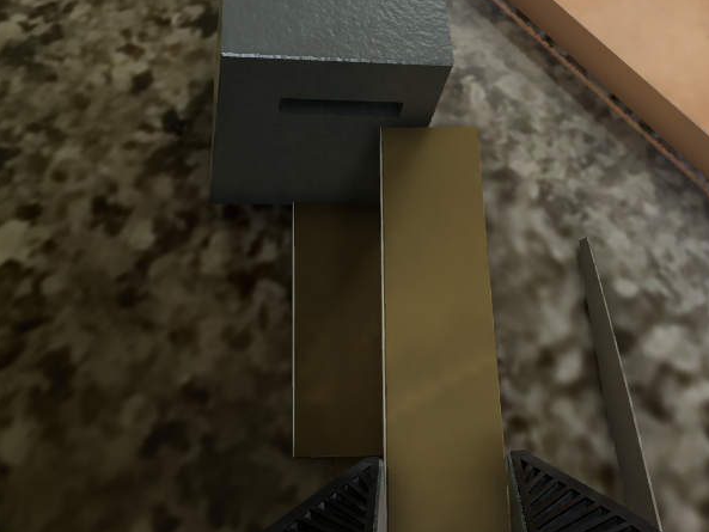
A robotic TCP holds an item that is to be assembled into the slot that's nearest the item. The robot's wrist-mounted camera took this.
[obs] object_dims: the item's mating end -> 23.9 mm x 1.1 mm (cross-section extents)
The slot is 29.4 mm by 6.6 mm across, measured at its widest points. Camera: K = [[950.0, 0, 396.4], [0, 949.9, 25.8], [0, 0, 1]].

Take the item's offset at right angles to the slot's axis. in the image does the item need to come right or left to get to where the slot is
left
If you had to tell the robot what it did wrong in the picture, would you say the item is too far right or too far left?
I'd say it's too far right.
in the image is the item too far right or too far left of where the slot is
too far right
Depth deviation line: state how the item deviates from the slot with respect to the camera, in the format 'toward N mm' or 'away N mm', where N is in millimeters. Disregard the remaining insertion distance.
away 10 mm
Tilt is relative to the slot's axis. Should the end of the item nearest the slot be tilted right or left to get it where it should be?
left
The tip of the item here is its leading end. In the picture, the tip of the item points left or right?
right
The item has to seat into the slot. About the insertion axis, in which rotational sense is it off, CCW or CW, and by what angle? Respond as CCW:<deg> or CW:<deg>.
CCW:11
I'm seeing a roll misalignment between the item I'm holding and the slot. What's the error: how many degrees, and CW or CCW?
11° CCW
